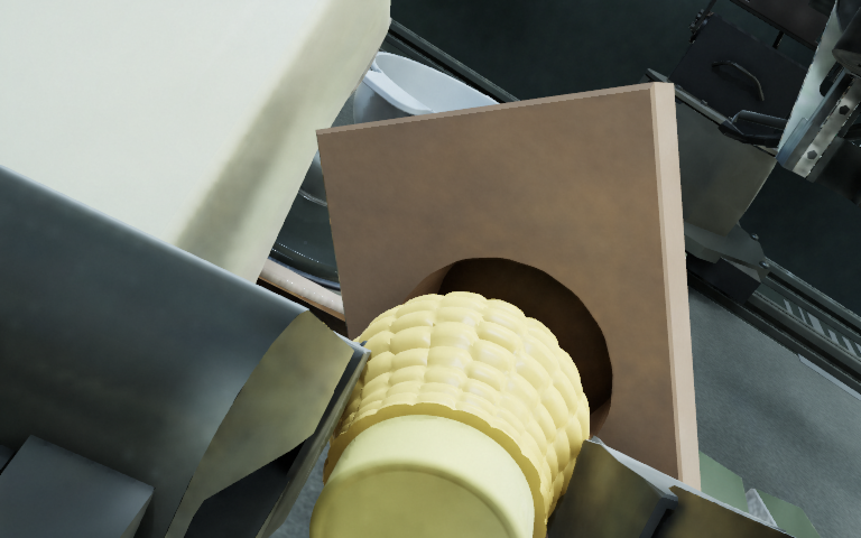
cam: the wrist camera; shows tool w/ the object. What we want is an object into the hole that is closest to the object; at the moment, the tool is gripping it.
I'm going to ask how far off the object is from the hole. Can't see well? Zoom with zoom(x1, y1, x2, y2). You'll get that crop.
zoom(210, 8, 740, 538)
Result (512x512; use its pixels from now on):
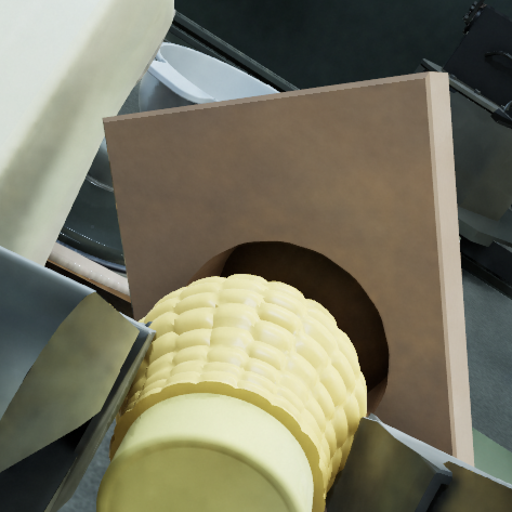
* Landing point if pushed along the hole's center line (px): (269, 350)
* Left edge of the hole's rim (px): (172, 336)
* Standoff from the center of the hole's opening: 13.7 mm
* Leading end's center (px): (244, 379)
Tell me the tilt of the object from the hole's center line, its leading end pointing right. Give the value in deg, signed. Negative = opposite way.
-11
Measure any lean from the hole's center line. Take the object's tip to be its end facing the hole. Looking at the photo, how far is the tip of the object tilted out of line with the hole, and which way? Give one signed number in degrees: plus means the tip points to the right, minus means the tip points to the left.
-11°
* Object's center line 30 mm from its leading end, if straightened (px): (165, 468)
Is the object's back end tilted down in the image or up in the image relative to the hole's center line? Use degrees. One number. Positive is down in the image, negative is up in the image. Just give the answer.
+6
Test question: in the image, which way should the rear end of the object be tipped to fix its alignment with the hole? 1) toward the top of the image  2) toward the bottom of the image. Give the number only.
1
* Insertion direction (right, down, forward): [0.38, -0.22, 0.90]
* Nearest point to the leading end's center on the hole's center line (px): (250, 379)
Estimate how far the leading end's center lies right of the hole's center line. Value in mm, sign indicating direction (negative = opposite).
-1.1
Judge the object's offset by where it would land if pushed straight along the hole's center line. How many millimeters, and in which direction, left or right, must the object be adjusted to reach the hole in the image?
1.1 mm, right
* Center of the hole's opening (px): (275, 350)
